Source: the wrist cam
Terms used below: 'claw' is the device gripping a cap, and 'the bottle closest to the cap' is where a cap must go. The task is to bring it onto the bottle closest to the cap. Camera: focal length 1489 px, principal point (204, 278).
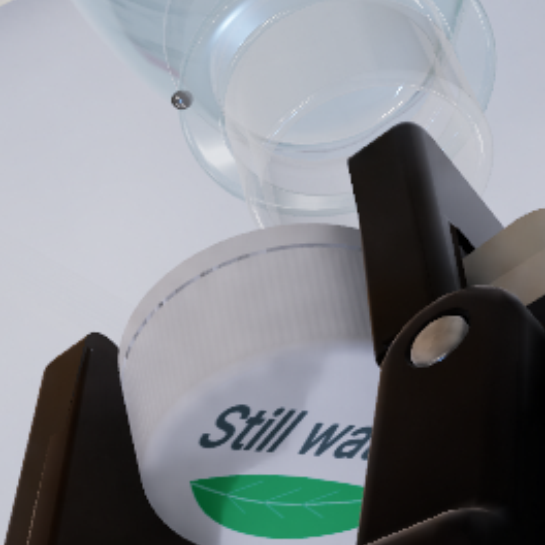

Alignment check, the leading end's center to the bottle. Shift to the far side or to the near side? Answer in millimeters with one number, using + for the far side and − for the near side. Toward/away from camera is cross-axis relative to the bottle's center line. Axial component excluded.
-9
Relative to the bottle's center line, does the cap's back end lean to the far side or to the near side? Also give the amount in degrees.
Far side, 3°
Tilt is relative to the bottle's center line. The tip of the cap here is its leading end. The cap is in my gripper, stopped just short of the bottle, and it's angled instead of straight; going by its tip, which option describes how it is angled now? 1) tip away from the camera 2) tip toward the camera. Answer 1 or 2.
2
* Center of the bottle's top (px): (371, 179)
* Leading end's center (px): (281, 343)
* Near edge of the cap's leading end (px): (240, 231)
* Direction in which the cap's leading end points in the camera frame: [-0.15, -0.69, 0.70]
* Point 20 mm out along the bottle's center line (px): (422, 316)
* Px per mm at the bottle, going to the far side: 7.6
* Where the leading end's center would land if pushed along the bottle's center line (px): (265, 279)
